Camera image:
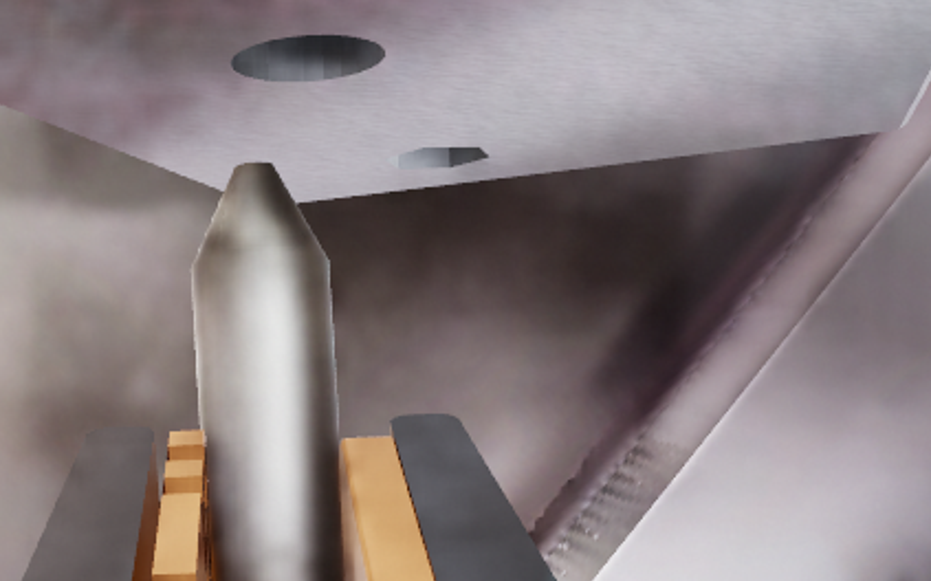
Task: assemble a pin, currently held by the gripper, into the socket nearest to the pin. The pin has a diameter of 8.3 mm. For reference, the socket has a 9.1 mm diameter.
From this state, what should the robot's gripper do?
Move the pin 3.5 mm right and 2.2 mm toward the camera. Then slide it straight in.
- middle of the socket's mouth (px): (307, 60)
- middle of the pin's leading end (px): (253, 166)
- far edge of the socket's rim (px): (306, 81)
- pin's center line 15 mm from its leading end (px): (268, 411)
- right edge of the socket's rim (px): (385, 55)
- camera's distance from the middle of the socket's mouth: 7.4 cm
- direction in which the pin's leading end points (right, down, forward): [-0.06, -1.00, 0.03]
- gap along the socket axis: 5.7 mm
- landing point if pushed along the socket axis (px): (249, 74)
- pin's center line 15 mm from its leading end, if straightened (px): (265, 412)
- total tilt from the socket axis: 1 deg
